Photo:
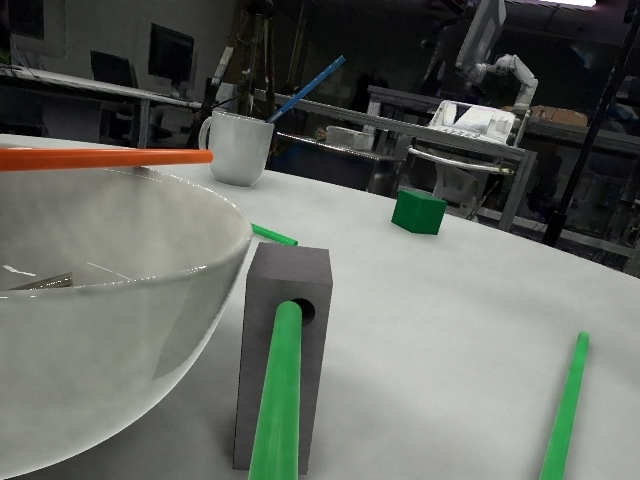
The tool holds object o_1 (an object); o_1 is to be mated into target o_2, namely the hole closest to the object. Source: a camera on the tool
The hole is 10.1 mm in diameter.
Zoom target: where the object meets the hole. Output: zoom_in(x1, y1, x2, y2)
zoom_in(230, 270, 330, 370)
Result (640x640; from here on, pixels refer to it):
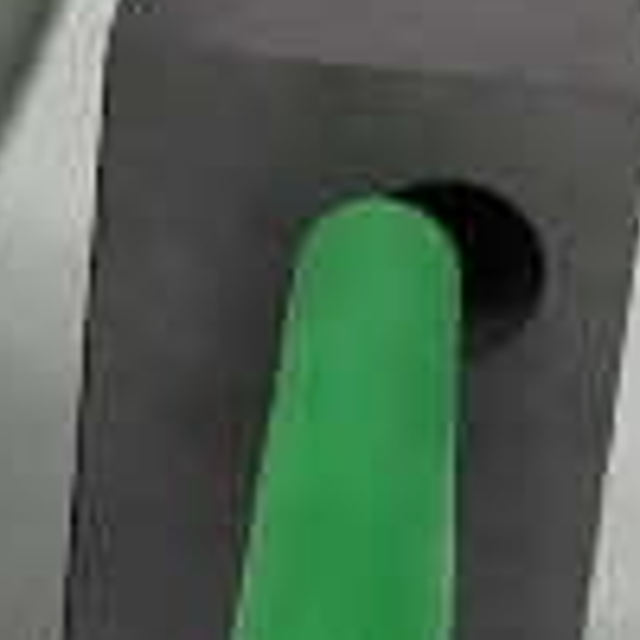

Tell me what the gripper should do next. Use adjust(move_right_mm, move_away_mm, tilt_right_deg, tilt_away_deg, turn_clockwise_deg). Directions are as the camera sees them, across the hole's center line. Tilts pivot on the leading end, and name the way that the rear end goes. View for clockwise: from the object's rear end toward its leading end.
adjust(3.3, 0.0, 0, 3, 0)
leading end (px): x=377, y=274
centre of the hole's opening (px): x=444, y=273
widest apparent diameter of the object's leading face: 164 px
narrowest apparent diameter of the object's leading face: 151 px
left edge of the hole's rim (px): x=341, y=266
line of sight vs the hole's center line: 27°

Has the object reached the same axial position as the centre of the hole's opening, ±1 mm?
yes
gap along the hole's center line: 0.5 mm
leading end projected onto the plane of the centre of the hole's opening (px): x=378, y=269
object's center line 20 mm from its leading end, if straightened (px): x=355, y=489
